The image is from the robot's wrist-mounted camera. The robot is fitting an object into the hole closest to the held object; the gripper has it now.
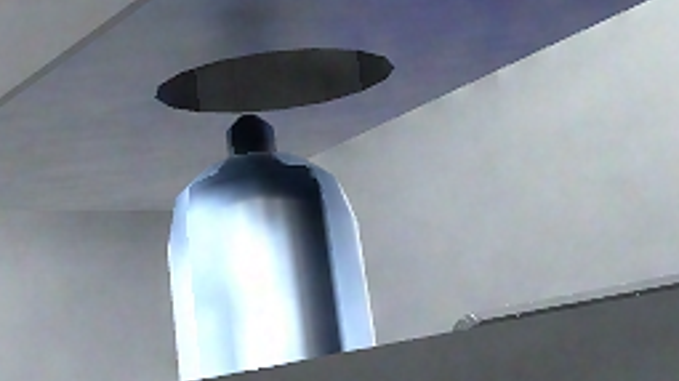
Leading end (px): x=247, y=117
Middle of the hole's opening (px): x=274, y=82
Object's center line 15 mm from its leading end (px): x=265, y=260
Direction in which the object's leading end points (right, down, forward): [-0.12, -0.90, 0.42]
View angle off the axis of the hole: 76 degrees
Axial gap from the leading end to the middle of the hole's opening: 4 mm
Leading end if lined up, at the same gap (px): x=279, y=119
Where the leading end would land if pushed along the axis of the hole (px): x=243, y=80

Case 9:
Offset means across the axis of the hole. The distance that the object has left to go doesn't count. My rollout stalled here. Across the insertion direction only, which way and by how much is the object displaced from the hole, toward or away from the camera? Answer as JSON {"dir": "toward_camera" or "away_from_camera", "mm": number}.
{"dir": "toward_camera", "mm": 2}

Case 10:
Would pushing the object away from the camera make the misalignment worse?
No

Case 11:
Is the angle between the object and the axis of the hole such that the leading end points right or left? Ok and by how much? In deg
1 degree left

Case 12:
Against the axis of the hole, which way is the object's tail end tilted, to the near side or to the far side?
Near side
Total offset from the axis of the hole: 4 mm
